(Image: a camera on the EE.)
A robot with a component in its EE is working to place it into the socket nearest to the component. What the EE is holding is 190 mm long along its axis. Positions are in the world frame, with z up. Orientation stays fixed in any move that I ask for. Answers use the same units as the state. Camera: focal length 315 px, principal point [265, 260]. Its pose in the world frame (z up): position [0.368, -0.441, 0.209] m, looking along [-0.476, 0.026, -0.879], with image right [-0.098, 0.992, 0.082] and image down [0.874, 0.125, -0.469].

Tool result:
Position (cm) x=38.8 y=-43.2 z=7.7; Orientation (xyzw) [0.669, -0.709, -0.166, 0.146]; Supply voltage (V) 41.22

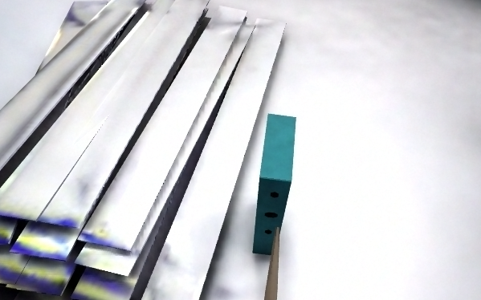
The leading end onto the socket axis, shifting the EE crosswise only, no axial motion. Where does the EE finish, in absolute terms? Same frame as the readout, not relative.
x=38.8 y=-43.6 z=7.3

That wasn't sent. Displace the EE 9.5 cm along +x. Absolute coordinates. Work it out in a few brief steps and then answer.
Now at x=38.8 y=-43.2 z=7.7
Move by x=9.5 y=0.0 z=0.0
x: 38.8 + 9.5 = 48.3
y: -43.2 + 0.0 = -43.2
z: 7.7 + 0.0 = 7.7
Answer: x=48.3 y=-43.2 z=7.7
